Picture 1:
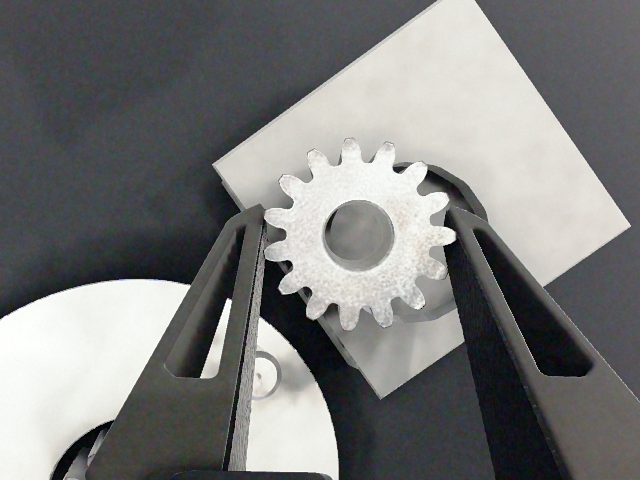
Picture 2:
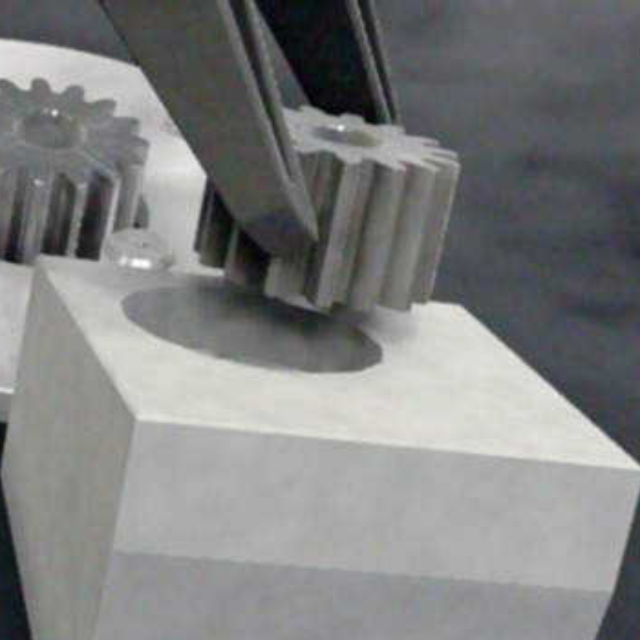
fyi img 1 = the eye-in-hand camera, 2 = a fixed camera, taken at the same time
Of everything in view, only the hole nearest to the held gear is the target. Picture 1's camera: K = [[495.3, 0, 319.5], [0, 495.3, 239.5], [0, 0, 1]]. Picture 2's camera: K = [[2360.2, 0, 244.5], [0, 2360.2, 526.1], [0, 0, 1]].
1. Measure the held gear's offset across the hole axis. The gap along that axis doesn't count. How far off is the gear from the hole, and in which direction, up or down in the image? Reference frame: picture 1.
3 mm up
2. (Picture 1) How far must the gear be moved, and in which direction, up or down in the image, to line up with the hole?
3 mm down
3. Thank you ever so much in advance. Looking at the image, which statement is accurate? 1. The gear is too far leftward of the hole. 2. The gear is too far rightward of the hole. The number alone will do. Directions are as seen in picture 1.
1
